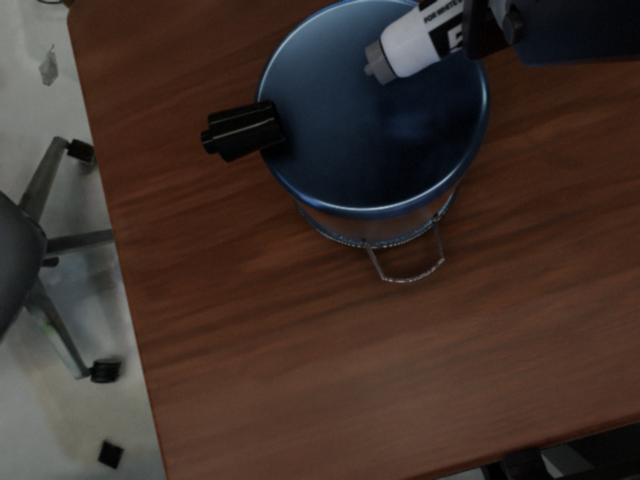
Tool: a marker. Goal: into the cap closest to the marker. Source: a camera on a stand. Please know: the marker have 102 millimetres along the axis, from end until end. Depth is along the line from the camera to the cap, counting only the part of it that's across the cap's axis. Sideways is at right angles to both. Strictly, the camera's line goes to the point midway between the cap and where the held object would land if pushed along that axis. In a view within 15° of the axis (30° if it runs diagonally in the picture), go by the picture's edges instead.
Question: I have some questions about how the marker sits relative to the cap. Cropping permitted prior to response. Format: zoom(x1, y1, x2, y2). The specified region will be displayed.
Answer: zoom(180, 0, 500, 320)
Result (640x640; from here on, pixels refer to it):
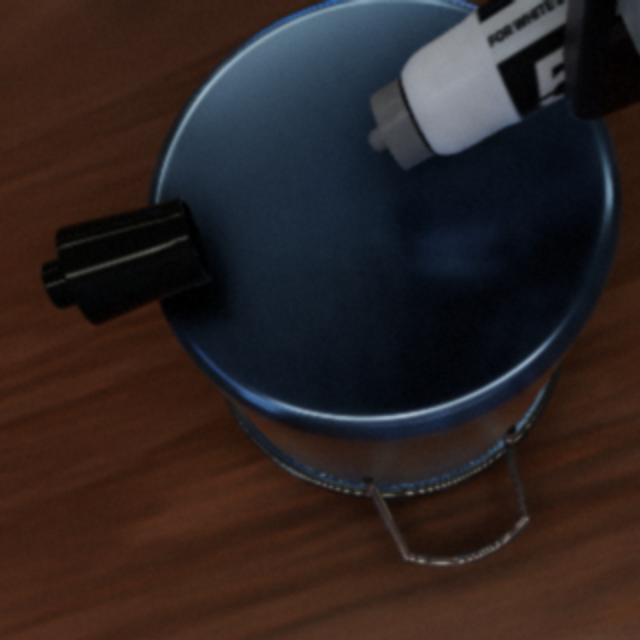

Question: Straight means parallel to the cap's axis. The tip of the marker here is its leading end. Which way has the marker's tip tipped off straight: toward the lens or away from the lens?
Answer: Away from the lens, by 19°.

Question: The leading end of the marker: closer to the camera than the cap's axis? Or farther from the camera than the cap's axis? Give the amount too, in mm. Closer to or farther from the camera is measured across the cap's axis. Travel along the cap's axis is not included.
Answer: Can't tell exactly from this view: probably between 14.0 mm closer and 1.0 mm closer. I'd look again from closer, or from another side.

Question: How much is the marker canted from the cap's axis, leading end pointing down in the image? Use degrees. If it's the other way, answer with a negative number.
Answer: +12

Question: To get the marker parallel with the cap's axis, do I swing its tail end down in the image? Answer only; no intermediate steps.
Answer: Yes
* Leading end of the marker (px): (370, 144)
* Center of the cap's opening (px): (196, 238)
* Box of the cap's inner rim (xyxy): [181, 199, 209, 277]
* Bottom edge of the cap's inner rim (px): (209, 277)
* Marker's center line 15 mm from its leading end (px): (452, 94)
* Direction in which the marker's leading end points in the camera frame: [-0.82, 0.32, 0.47]

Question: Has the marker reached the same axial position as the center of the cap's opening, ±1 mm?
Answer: No
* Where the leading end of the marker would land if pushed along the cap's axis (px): (182, 208)
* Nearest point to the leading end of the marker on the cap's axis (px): (375, 179)
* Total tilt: 22°
